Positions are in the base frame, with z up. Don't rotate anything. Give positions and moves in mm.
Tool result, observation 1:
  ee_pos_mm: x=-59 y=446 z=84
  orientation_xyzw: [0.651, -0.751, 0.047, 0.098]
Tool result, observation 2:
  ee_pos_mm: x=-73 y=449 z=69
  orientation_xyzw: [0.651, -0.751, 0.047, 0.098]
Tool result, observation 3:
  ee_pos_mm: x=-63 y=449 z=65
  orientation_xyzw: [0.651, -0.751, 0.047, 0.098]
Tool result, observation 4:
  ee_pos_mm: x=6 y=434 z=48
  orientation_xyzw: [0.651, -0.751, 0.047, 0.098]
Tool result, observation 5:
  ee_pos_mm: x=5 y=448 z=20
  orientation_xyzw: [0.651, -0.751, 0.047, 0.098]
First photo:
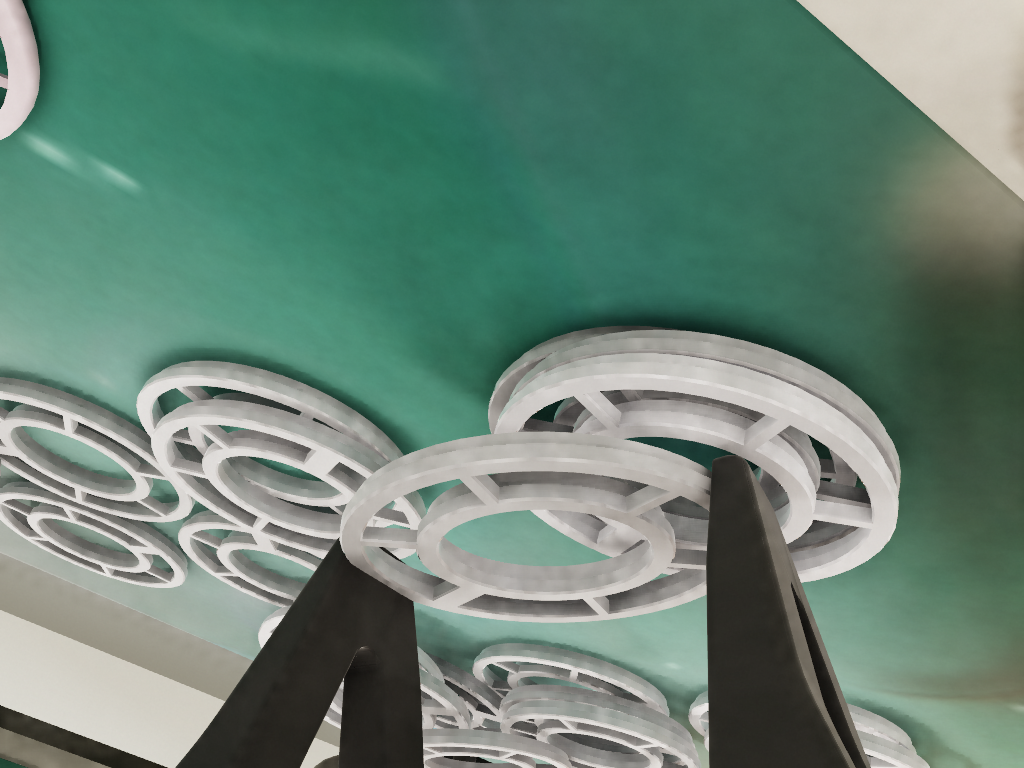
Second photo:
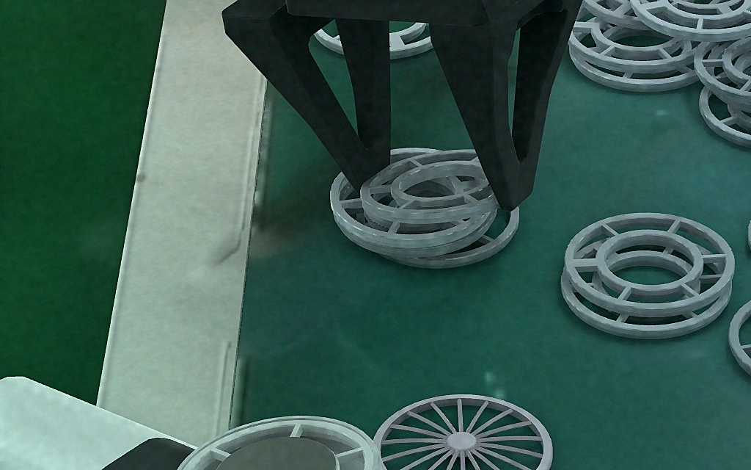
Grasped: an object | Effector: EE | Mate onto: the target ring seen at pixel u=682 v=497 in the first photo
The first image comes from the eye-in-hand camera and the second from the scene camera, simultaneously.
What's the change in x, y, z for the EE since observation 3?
x=68 y=-1 z=-45
